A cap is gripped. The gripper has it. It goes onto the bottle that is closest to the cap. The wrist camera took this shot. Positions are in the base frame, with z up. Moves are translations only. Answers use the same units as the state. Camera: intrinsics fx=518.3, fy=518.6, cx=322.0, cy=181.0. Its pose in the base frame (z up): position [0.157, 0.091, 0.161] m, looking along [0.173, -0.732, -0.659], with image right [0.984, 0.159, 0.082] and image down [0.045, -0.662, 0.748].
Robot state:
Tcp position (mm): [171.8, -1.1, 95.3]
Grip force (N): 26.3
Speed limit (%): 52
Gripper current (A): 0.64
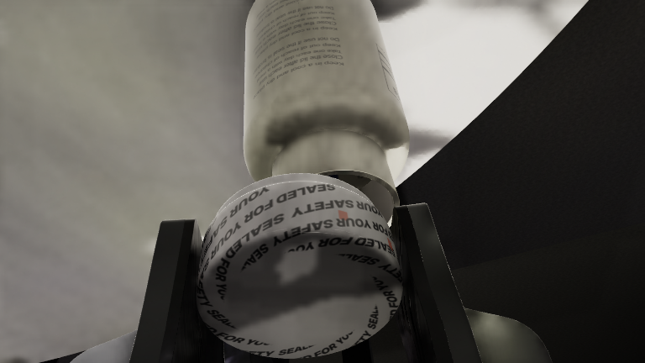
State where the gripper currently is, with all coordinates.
[171.8, -1.1, 95.3]

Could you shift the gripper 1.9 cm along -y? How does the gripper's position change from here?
[0.0, -19.0, 0.0]

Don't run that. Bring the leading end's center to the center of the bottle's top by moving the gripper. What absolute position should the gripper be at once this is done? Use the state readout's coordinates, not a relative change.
[183.4, -10.2, 81.3]
